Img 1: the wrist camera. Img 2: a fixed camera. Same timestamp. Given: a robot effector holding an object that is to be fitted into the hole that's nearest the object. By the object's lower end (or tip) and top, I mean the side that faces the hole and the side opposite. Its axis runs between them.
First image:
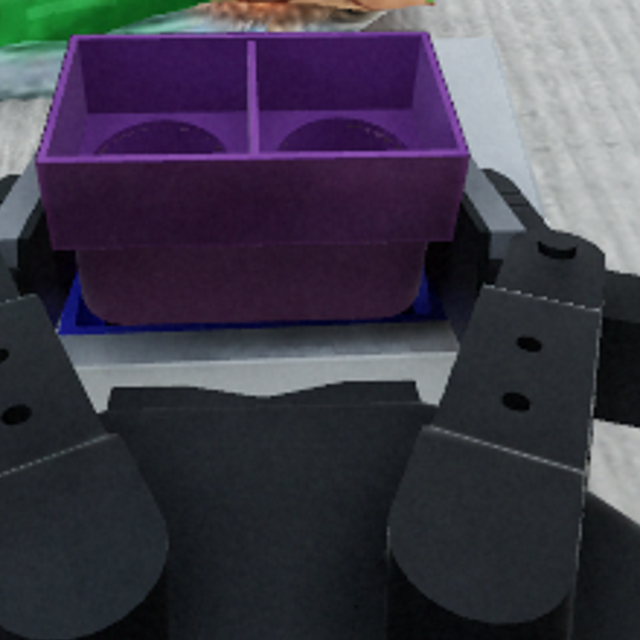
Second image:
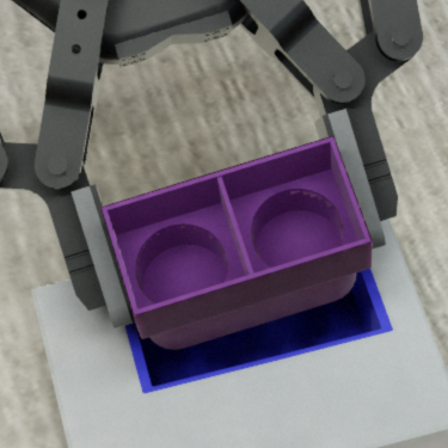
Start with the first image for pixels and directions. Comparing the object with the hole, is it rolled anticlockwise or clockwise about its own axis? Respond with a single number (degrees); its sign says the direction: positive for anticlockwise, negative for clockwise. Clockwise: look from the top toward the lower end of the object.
1.7

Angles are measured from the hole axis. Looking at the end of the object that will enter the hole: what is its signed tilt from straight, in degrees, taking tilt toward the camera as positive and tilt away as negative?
10.3°

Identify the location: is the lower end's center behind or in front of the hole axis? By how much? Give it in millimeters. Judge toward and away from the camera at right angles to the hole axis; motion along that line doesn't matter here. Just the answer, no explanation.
6.5 mm in front

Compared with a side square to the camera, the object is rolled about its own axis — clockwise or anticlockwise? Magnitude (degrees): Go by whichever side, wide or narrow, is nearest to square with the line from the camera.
1.6 deg anticlockwise

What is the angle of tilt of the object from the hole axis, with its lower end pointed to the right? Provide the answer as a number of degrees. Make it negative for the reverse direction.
-5.3

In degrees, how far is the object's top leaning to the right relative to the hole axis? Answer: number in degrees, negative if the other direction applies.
5.3
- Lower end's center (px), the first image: (251, 254)
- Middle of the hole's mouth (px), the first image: (252, 237)
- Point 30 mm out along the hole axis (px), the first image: (240, 145)
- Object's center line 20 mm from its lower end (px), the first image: (252, 176)
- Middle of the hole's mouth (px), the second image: (252, 308)
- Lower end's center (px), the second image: (244, 278)
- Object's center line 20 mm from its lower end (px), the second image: (239, 251)
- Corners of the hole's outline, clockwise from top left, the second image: (125, 287), (347, 232), (381, 329), (152, 387)
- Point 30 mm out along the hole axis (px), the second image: (248, 248)
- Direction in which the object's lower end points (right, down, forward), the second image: [0.05, 0.36, 0.93]
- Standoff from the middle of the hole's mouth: 5.3 mm
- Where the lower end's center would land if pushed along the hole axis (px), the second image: (245, 288)
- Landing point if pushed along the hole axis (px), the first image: (253, 268)

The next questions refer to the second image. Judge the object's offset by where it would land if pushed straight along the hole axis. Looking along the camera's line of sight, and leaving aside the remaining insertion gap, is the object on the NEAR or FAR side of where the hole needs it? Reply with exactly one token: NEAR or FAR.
FAR

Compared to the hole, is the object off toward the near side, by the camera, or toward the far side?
Toward the far side, 6.4 mm.

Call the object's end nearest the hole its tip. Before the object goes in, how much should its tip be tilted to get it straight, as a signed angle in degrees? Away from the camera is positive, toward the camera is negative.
-11.4°

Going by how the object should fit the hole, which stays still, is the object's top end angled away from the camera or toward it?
The top end is angled 11.4 degrees toward the camera.
